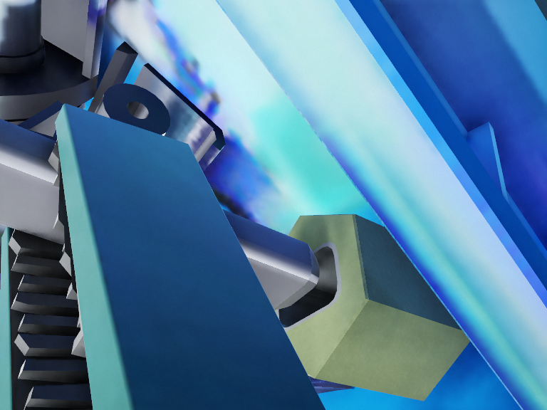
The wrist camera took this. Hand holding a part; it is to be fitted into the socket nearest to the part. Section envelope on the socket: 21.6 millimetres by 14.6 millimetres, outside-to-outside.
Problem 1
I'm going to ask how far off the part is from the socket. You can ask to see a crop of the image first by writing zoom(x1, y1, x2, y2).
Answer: zoom(220, 180, 390, 350)
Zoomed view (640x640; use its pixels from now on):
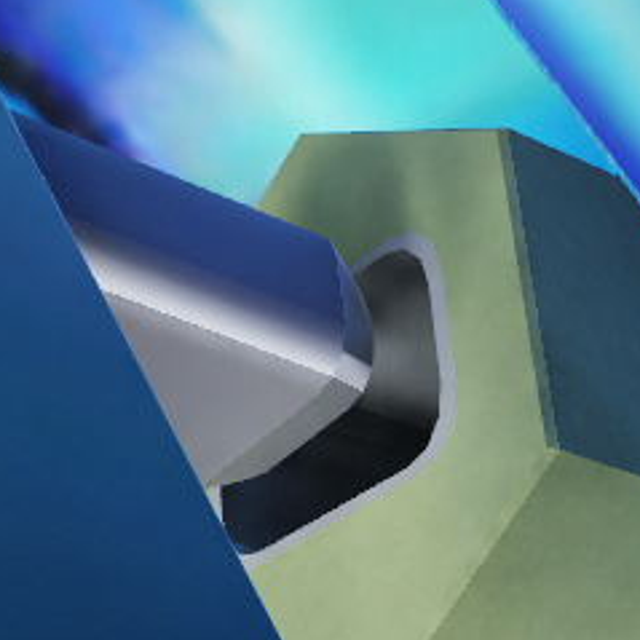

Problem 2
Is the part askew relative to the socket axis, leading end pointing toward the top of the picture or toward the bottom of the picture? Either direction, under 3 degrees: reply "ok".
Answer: ok

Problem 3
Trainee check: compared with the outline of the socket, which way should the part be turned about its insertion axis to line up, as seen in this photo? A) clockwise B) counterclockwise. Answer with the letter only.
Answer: A

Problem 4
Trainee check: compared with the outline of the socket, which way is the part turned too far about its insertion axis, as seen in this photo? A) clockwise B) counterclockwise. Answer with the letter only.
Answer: B

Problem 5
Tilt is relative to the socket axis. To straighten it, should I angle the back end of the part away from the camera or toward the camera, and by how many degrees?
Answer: Toward the camera, 1.9 degrees

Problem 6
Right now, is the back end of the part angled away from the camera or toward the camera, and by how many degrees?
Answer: Away from the camera, 1.9 degrees

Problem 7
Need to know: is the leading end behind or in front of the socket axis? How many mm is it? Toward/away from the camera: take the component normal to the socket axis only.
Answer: 1.7 mm in front

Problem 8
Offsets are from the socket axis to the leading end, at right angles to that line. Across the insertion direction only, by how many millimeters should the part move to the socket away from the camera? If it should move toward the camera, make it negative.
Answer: +1.7 mm

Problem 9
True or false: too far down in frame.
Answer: False

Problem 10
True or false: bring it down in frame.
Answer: True

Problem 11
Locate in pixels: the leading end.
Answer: (300, 385)

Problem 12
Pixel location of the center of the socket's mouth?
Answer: (320, 404)

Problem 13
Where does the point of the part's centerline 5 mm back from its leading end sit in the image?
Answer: (235, 361)

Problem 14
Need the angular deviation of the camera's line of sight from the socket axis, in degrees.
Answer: 54.3

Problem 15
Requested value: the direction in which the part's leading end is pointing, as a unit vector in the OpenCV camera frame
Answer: [0.82, 0.36, 0.45]

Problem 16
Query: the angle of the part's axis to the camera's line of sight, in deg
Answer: 56.9

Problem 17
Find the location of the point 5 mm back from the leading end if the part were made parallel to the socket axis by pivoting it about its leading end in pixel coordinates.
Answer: (235, 364)

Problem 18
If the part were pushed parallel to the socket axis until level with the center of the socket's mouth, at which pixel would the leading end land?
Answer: (339, 398)

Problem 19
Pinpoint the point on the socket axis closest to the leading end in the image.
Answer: (282, 391)

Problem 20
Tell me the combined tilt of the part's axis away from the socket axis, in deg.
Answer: 2.6
